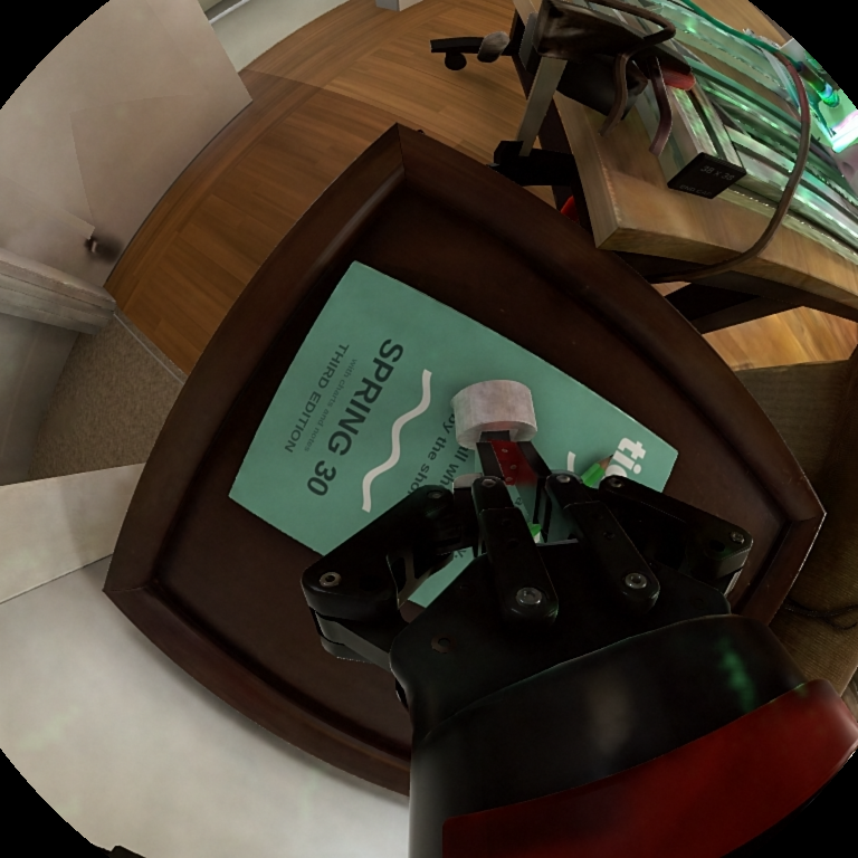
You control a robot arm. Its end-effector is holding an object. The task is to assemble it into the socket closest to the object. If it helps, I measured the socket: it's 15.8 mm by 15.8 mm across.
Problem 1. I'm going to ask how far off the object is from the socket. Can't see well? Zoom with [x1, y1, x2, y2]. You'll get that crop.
[440, 400, 560, 520]
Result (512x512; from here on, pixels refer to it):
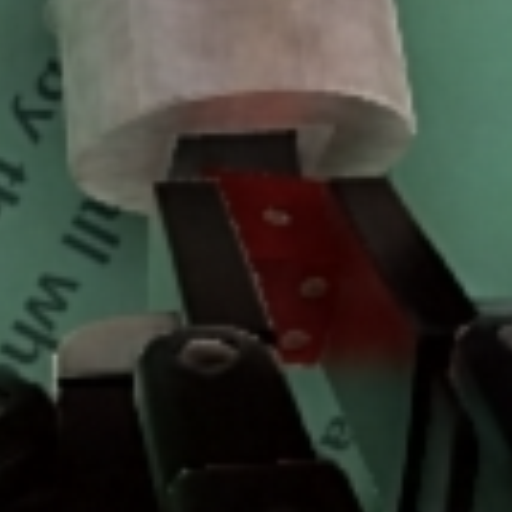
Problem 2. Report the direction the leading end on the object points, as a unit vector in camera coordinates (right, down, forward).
[-0.01, -0.59, 0.81]
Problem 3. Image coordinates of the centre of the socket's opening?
(243, 159)
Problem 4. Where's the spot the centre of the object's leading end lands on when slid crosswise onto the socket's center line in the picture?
(247, 197)
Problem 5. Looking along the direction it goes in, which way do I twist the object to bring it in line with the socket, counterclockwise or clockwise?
Twist it 11° counterclockwise.
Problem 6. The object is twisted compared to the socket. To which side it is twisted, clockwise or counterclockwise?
Clockwise
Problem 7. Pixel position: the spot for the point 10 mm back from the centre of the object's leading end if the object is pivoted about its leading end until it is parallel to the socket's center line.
(259, 310)
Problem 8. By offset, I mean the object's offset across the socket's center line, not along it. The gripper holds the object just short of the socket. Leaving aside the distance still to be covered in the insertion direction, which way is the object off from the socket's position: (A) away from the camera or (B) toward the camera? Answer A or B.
A
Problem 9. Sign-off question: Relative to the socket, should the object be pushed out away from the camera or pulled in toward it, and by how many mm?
In toward the camera, 9.0 mm
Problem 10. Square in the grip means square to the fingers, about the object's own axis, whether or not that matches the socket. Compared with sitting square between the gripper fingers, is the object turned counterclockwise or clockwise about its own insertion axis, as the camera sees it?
Clockwise
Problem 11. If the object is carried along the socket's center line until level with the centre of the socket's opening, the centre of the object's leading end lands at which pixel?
(245, 188)
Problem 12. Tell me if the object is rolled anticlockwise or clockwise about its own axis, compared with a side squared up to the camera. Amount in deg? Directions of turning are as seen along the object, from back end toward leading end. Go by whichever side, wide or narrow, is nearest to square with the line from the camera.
25 degrees clockwise
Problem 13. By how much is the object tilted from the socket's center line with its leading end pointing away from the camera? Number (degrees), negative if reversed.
31
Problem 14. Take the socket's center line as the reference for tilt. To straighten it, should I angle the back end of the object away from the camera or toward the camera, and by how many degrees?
Away from the camera, 31 degrees
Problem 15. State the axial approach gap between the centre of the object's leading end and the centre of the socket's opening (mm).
4.3
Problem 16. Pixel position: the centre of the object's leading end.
(249, 224)
